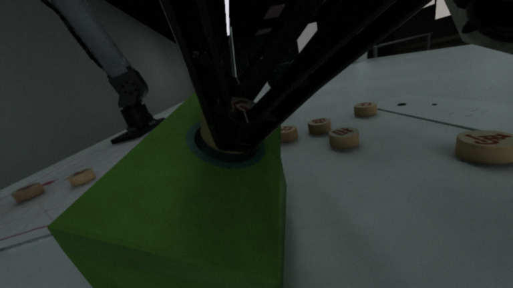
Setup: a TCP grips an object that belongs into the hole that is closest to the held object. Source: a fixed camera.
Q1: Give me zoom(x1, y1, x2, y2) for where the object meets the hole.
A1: zoom(160, 70, 300, 210)
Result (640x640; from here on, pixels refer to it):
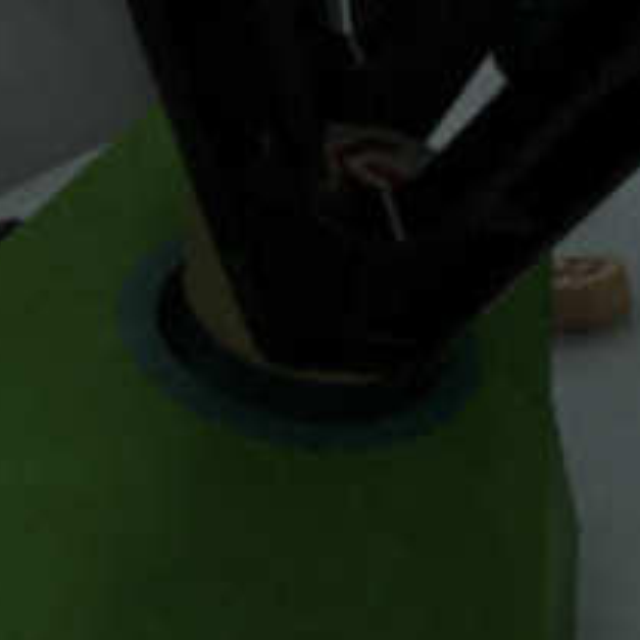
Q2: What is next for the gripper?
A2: Swing the object's rear end 4° to the right, pivoting on its leading end. Move the object 1 mm to the left. Then guide it straight in.
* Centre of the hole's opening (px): (308, 320)
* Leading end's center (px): (324, 298)
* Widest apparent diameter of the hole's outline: 299 px
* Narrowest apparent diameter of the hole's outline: 175 px
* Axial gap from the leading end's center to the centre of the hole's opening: 3 mm
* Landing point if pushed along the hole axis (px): (318, 322)
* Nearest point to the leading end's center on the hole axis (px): (314, 296)
